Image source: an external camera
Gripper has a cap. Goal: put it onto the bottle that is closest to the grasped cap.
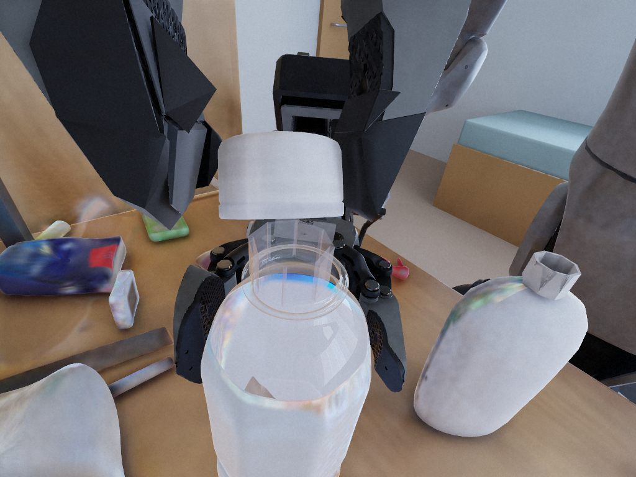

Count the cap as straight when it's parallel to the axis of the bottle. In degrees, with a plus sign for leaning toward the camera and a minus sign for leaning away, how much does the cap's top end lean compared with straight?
-29.0°
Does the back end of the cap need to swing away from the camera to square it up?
No
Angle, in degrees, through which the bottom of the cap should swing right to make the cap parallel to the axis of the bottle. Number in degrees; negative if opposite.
-4.8
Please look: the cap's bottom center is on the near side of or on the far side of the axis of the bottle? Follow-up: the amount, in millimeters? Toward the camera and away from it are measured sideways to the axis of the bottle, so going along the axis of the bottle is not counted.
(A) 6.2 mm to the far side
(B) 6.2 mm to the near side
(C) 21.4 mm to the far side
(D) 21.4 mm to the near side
B
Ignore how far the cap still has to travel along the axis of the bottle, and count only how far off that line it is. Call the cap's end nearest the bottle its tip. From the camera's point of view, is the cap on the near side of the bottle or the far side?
The near side.
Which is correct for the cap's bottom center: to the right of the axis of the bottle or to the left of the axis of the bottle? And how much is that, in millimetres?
Left, 2.5 mm
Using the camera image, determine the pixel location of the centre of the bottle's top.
[291, 241]
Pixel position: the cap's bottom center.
[282, 216]
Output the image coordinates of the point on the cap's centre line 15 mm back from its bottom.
[280, 154]
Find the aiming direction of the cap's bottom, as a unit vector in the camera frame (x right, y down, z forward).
[0.02, 0.99, 0.10]
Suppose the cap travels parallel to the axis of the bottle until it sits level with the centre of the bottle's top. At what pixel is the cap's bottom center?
[281, 254]
